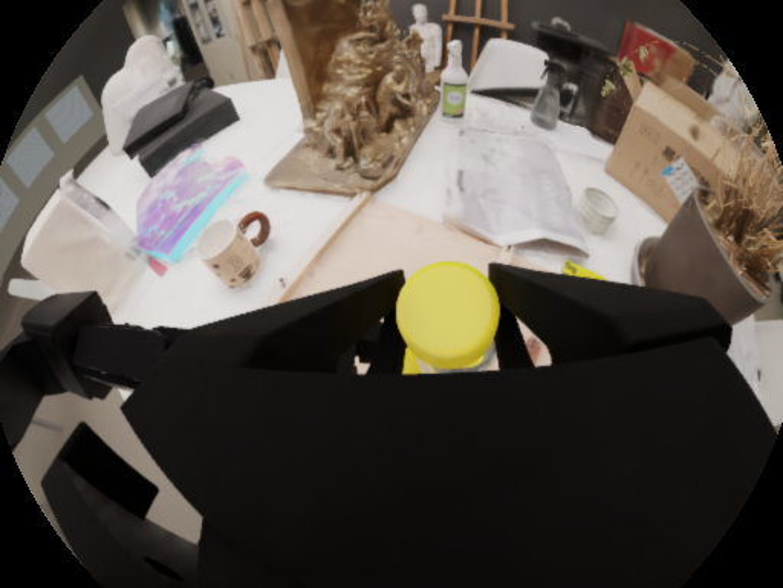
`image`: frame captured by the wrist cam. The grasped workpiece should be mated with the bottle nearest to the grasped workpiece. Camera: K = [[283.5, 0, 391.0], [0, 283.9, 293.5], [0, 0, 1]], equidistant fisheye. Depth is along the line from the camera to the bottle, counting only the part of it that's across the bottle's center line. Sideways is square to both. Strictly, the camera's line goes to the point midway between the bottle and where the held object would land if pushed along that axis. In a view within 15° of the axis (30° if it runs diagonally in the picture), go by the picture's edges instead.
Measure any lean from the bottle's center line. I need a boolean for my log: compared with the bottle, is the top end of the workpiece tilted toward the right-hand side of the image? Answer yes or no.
no
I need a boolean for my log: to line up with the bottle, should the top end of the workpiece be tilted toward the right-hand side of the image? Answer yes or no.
yes
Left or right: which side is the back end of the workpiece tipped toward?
Left
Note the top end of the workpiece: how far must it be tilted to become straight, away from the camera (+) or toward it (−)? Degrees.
10°
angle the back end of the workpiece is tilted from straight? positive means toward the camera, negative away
+10°
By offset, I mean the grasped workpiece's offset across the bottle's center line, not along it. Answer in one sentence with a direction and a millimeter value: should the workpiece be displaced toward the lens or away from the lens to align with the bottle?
It should be displaced 1 mm toward the lens.
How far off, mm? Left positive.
6 mm
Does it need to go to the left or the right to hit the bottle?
right
